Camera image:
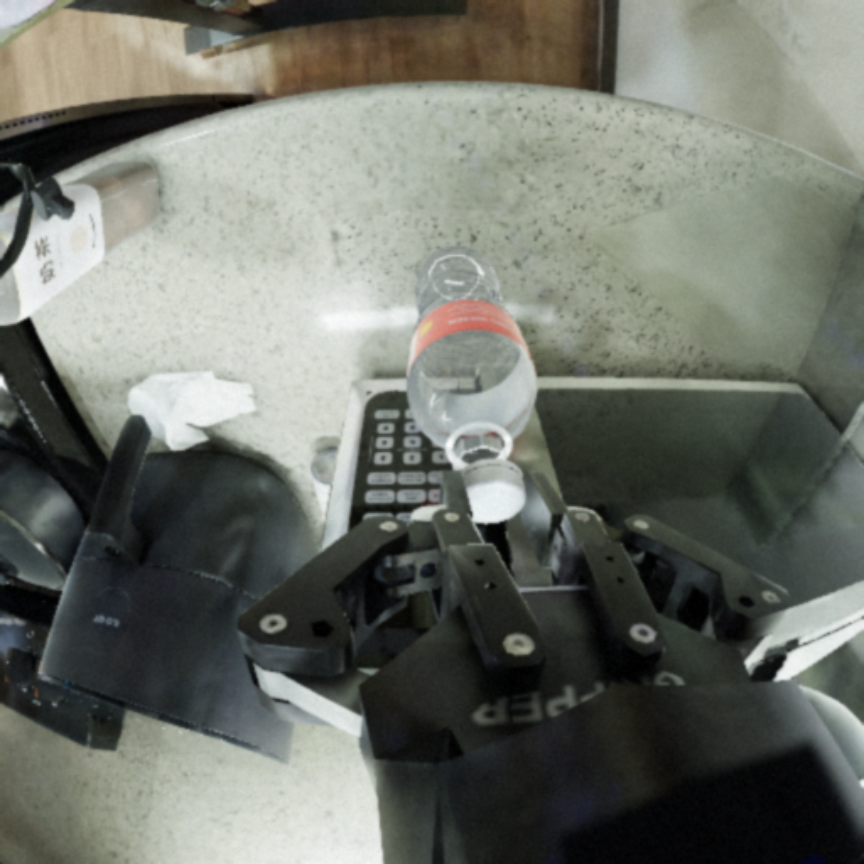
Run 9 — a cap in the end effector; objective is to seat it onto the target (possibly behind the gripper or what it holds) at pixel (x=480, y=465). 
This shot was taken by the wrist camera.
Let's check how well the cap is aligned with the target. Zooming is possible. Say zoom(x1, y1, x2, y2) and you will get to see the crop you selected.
zoom(390, 380, 560, 550)
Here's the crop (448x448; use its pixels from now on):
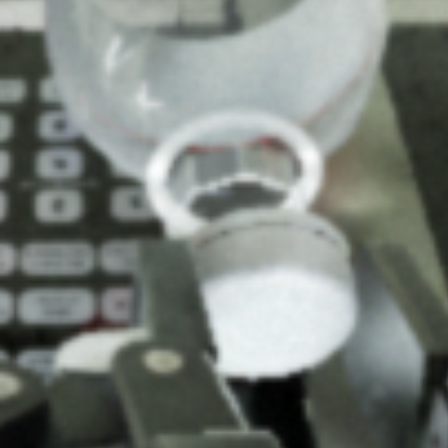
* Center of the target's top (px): (238, 226)
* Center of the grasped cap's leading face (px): (260, 268)
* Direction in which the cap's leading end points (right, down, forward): [-0.02, -0.68, 0.73]
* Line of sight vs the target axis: 47.2 degrees
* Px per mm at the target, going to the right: 6.4
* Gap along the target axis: 6.6 mm
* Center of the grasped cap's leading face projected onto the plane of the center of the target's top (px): (255, 236)
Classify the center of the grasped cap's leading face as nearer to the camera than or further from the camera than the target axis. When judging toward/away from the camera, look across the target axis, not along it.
Further
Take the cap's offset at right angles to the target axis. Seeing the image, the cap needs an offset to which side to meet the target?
The left
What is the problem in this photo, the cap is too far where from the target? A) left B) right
B
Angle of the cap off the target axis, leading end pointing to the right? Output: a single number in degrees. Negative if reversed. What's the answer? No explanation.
-0.1
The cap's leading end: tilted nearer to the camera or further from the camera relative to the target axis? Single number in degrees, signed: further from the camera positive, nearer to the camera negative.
-0.6
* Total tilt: 0.6 degrees
